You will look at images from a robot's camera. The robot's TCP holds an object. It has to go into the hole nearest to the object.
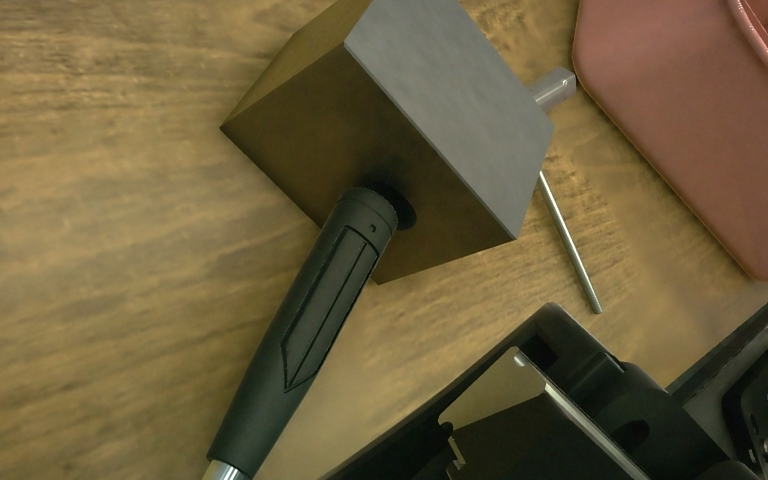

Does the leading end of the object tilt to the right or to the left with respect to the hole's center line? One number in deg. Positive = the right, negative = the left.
1
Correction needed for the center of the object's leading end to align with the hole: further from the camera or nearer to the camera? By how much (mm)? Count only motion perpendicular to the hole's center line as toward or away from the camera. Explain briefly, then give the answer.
Leading end at (372, 204), hole at (387, 206)
Gap along the axis ≈ 2.0 mm
Pushed straight in, it lands at (375, 199)
Its miss has a component of 0.4 px nearer to the camera
Scale that way ≈ 2.27 px/mm
Offset = 0.4 / 2.27 = 0.2 mm
Answer: 0.2 mm further
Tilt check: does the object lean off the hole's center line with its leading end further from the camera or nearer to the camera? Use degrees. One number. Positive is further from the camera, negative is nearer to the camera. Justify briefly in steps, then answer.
If it were straight, the object would be seen about 50° from end-on
It's seen about 57° from end-on
Its back end leans 57 - 50 = 7° further from the camera, so its leading end points nearer to the camera
Answer: -7
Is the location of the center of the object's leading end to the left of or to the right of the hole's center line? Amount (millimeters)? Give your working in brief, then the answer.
Leading end at (372, 204), hole at (387, 206)
Gap along the axis ≈ 2.0 mm
Pushed straight in, it lands at (375, 199)
Its miss has a component of 14.2 px to the left
Scale that way ≈ 3.47 px/mm
Offset = 14.2 / 3.47 = 4.1 mm
Answer: 4.1 mm left
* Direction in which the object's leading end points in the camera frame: [0.40, -0.76, 0.52]
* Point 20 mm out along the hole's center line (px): (362, 256)
